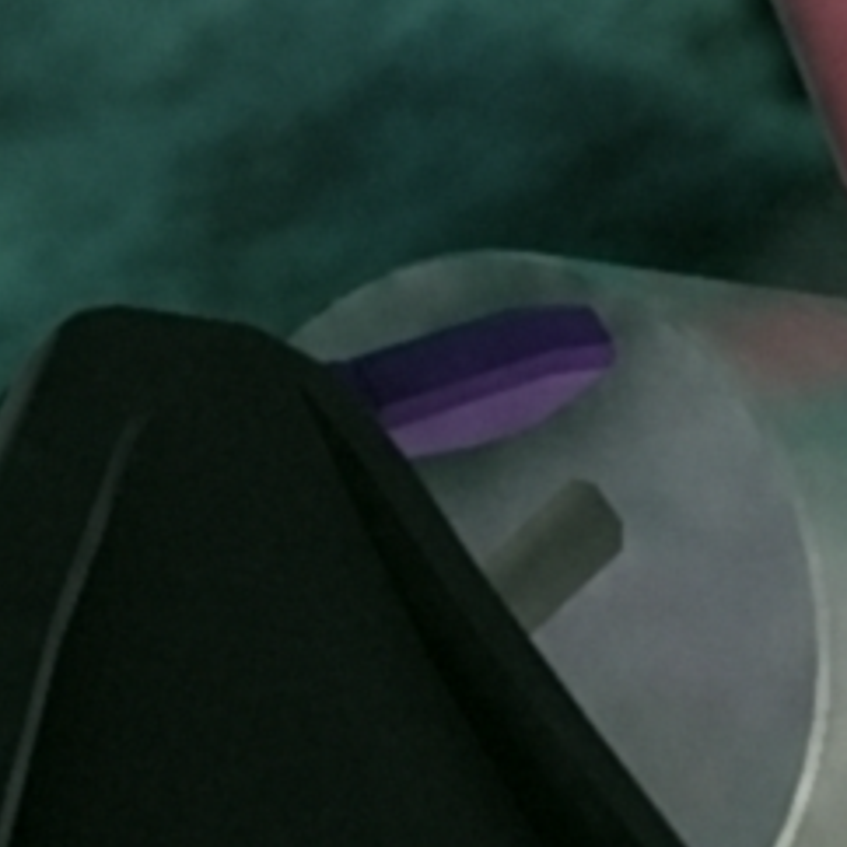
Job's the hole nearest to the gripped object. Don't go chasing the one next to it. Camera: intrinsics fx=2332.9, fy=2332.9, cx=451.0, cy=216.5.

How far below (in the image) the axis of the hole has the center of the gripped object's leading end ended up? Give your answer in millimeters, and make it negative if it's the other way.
-10.7
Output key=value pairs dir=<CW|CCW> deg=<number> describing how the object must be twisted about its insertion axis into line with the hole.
dir=CCW deg=8
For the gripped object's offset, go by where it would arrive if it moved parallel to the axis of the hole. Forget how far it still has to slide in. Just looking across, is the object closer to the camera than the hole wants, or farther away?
closer
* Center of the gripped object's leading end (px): [466, 436]
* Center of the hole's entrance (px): [469, 633]
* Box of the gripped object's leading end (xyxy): [327, 304, 619, 559]
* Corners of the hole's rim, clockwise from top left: [317, 721], [583, 466], [634, 539], [361, 793]
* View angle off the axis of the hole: 33°
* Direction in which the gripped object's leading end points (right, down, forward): [0.55, -0.01, 0.83]
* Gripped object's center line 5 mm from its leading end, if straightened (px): [414, 435]
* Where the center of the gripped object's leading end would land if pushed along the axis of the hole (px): [500, 436]
